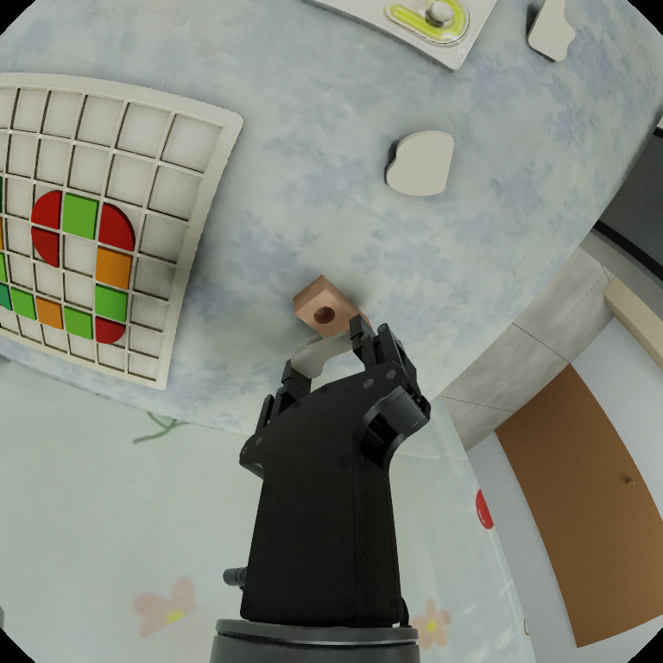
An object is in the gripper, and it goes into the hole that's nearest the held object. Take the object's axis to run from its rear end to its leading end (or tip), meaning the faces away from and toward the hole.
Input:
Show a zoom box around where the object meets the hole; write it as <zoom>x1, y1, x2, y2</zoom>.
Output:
<zoom>260, 290, 360, 390</zoom>
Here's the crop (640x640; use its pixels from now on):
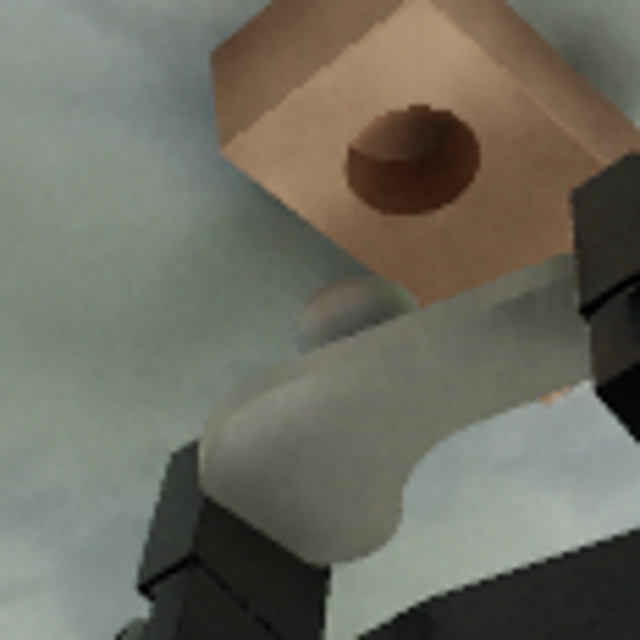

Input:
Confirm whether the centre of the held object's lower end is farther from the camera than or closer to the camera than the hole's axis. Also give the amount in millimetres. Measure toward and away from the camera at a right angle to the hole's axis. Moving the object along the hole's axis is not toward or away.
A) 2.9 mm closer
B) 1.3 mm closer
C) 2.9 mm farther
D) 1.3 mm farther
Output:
C

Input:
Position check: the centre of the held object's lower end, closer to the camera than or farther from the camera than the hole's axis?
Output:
farther

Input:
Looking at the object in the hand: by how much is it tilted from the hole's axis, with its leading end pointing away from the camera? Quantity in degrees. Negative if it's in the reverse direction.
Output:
-1
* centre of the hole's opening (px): [412, 162]
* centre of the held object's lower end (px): [353, 306]
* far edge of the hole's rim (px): [421, 214]
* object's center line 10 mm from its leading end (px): [366, 379]
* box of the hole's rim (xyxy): [344, 107, 481, 215]
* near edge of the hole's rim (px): [403, 108]
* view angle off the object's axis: 44°
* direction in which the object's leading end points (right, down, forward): [-0.16, -0.66, 0.73]
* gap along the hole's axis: 16.3 mm
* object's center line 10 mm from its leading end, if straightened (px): [365, 378]
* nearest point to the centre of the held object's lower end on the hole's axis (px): [435, 268]
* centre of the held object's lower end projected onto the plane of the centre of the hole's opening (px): [335, 199]
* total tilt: 1°
